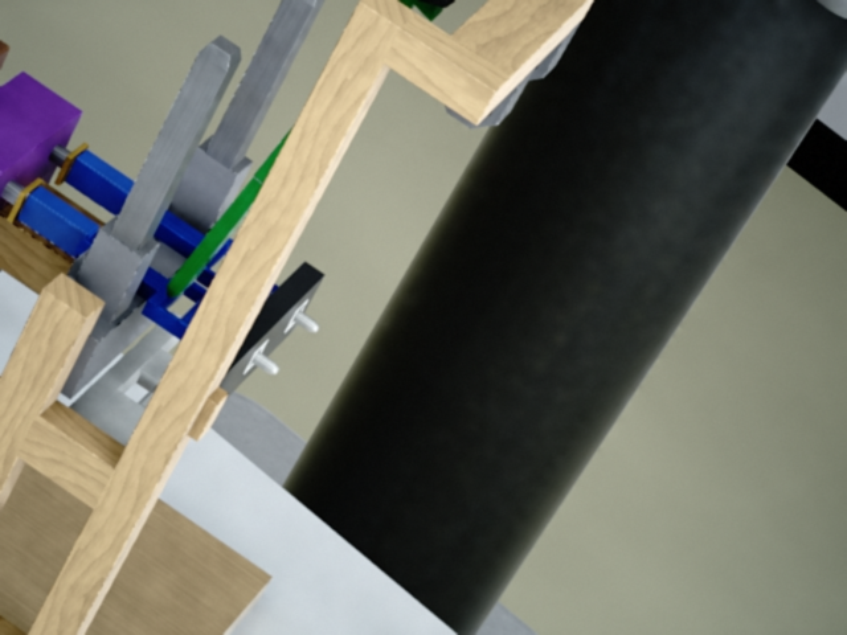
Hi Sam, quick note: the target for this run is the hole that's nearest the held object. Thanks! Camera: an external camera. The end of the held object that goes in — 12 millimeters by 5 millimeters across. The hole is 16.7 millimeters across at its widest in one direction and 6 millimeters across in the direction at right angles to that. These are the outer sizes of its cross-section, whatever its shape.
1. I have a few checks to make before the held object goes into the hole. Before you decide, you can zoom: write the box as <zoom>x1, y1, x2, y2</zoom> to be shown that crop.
<zoom>70, 160, 280, 370</zoom>
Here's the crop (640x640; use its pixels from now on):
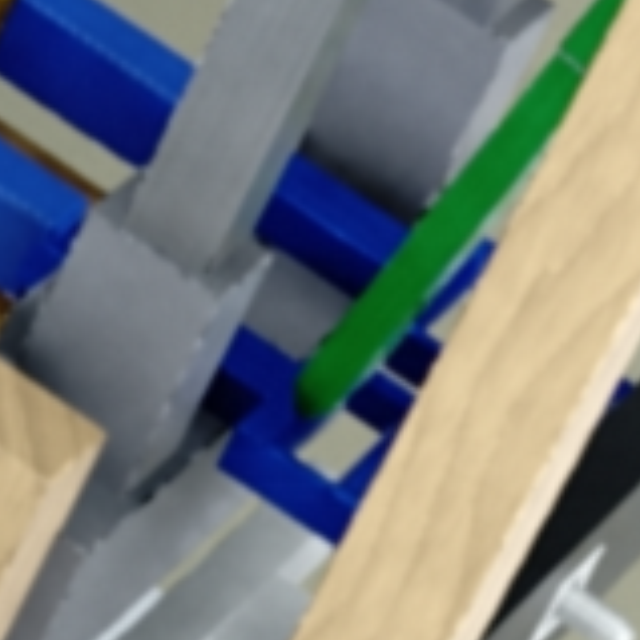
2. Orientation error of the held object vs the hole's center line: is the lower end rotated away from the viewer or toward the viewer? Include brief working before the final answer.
If it were straight, the held object would be seen about 54° from end-on
It's seen about 53° from end-on
Its top leans 54 - 53 = 1° toward the viewer, so its lower end points away from the viewer
Answer: Away
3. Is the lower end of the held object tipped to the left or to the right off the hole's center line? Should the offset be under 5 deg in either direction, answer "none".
Left
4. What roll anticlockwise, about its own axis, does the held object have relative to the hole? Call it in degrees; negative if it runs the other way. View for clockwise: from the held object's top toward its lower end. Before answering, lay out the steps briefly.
Across its lower end, its midline runs from (306, 386) to (330, 406)
Matched to the hole, that would run from (306, 386) to (329, 406)
So it's rolled about 1° anticlockwise
Answer: 1
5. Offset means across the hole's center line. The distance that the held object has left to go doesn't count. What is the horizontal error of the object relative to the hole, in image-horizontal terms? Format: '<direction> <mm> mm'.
left 4.0 mm
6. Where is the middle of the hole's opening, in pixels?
(349, 424)
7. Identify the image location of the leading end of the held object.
(318, 396)
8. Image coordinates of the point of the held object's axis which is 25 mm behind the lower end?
(443, 239)
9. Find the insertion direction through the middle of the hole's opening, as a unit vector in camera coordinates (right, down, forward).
[-0.42, 0.72, 0.56]
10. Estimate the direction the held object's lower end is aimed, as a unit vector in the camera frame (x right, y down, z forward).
[-0.55, 0.62, 0.57]
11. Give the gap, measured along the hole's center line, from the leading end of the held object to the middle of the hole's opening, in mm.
1.5
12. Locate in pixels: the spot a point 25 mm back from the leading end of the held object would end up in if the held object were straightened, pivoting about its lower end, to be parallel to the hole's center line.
(411, 214)
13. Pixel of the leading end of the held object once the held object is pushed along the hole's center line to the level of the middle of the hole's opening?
(312, 407)
